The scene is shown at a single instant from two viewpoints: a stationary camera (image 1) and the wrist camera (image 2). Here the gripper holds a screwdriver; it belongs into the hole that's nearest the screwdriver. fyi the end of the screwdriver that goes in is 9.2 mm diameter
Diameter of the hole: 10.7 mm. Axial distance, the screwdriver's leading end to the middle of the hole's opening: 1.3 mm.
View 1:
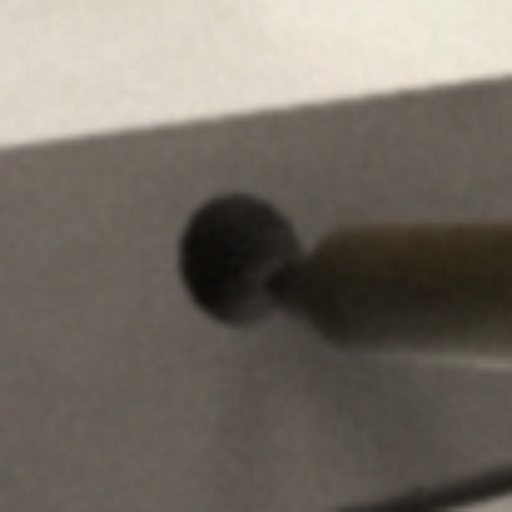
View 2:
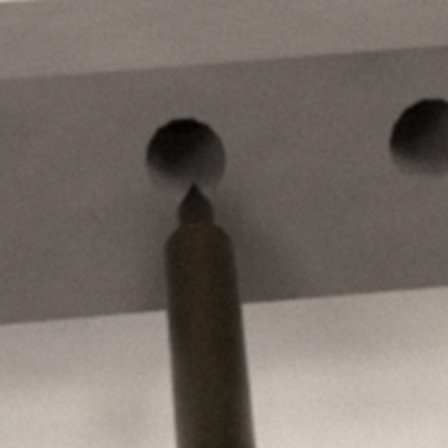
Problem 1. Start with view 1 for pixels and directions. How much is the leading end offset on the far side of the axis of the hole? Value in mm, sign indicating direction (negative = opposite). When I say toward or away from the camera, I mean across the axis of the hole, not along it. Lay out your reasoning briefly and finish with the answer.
View 1: leading end at (263, 285), hole at (242, 261)
View 2: leading end at (193, 181), hole at (185, 160)
Let g be the gap along the axis, d the offset away from view 1's camera, and s the offset downward in view 1
s ≈ 2.3 mm
In view 1 it looks 0.8 mm out along the axis: 0.45 g + 0.89 d - 0.02 s = 0.8
In view 2 it looks 0.6 mm across the axis (right is positive): 0.99 d + 0.15 s = 0.6
Solving: g = 1.4 mm, d = 0.3 mm
=> 0.3

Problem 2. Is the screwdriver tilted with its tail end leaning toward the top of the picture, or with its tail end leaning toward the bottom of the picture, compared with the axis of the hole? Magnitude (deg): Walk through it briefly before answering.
Leading end at (263, 285)
30 mm back along its center line: (477, 292)
If it were straight, that would be at (467, 208)
The difference has a component of 81.4 px toward the bottom of the picture
At about 15.82 px/mm, that's 81.4 / 15.82 = 5.1 mm
Its tail end leans asin(5.1 / 30) = 10° that way, so its leading end points toward the top of the picture
=> down, 10°
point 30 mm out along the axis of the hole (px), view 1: (440, 179)
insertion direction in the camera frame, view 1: [-0.48, 0.19, 0.86]
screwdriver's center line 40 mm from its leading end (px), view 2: (211, 390)
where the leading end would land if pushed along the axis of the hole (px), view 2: (192, 177)
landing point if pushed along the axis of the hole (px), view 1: (256, 287)

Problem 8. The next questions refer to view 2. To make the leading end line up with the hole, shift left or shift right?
left

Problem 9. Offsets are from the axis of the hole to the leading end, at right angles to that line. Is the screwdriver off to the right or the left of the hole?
It's off to the right.

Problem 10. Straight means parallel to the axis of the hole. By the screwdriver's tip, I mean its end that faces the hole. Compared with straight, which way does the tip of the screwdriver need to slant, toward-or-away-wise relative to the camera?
Away from the camera

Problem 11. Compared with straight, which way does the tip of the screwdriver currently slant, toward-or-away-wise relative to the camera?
Toward the camera
